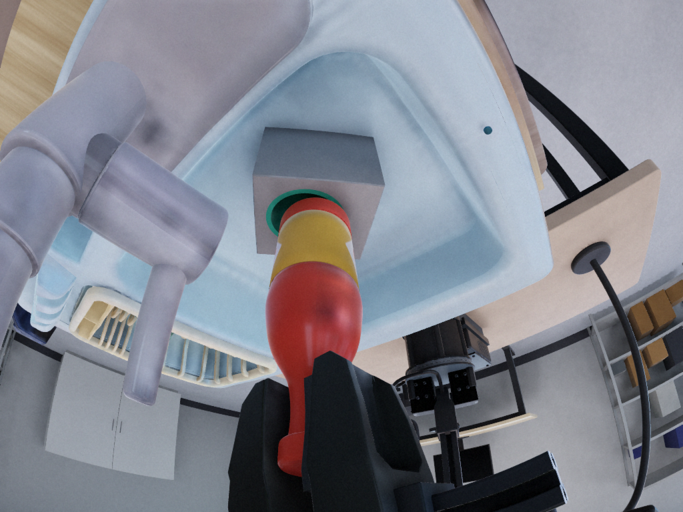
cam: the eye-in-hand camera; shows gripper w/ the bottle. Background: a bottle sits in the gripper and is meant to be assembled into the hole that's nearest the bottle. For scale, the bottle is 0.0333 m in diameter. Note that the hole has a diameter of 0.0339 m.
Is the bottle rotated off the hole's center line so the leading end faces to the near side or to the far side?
far side
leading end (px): (315, 227)
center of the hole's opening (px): (305, 219)
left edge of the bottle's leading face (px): (280, 226)
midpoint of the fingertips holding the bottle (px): (324, 391)
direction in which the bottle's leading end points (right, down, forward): [-0.06, -0.60, 0.80]
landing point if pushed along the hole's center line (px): (315, 219)
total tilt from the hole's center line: 15.5°
